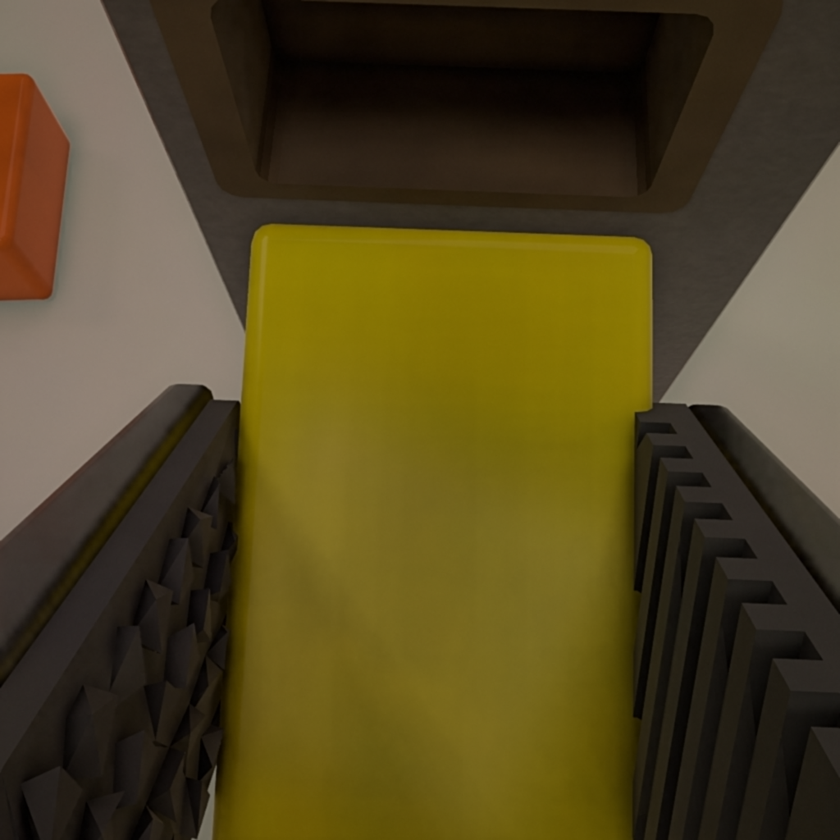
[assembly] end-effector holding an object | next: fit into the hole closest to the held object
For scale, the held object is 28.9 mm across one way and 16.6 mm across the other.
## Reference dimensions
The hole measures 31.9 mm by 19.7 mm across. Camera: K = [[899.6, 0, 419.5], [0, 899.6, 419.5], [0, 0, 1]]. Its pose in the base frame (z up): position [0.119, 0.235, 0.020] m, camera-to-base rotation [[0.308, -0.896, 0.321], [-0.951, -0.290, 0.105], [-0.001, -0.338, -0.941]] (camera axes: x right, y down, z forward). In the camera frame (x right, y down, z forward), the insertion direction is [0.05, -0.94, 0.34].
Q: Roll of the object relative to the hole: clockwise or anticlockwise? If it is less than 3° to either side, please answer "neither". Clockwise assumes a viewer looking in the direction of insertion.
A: neither

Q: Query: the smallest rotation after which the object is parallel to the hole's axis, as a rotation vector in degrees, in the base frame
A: [-3, 11, 0]

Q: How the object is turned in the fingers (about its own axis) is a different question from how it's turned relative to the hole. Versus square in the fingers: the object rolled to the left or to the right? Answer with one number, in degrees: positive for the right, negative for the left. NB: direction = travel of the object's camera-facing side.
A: 1

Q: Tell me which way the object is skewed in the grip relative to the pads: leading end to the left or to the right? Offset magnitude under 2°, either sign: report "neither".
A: neither

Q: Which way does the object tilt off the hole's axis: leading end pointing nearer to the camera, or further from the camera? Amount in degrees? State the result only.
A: 11° nearer

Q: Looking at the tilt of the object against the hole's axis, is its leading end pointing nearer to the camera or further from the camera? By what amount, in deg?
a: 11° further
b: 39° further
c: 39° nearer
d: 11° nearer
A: d

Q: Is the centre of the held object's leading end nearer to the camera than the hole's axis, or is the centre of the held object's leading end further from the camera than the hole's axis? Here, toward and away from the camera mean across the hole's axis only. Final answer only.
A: further

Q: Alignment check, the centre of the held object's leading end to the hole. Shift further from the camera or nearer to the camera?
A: nearer

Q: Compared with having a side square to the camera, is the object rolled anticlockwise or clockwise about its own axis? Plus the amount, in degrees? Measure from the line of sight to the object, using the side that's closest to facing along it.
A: 1° clockwise

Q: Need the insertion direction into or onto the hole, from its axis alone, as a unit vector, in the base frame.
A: [0.96, 0.26, 0.00]
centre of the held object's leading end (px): [449, 262]
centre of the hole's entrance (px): [456, 111]
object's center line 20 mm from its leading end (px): [440, 513]
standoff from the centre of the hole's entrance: 6.7 mm
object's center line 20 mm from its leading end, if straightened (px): [439, 506]
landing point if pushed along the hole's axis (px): [451, 190]
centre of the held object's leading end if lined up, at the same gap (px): [452, 191]
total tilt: 11°
